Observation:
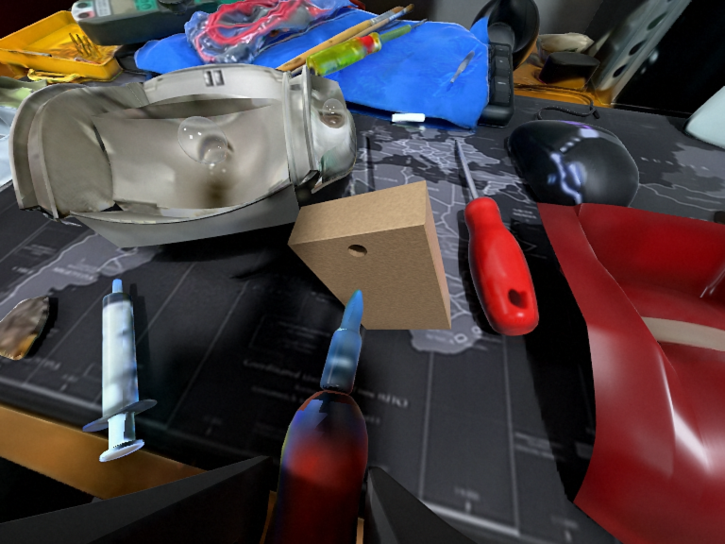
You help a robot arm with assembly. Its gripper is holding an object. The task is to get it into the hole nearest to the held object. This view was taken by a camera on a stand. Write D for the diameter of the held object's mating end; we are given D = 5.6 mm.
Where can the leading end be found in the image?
(358, 290)
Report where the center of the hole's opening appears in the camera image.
(357, 250)
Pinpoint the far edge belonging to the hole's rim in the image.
(356, 256)
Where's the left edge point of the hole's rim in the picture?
(347, 249)
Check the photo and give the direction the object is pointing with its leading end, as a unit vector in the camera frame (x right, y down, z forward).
[0.15, -0.84, 0.53]
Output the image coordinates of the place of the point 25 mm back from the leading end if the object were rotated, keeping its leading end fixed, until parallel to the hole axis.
(344, 374)
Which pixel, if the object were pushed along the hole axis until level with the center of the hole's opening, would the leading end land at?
(363, 258)
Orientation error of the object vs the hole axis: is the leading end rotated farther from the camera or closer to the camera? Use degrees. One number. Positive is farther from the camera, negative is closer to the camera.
0
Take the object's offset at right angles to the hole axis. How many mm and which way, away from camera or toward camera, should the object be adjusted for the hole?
3.7 mm toward the camera.
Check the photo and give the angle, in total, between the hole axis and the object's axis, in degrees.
0
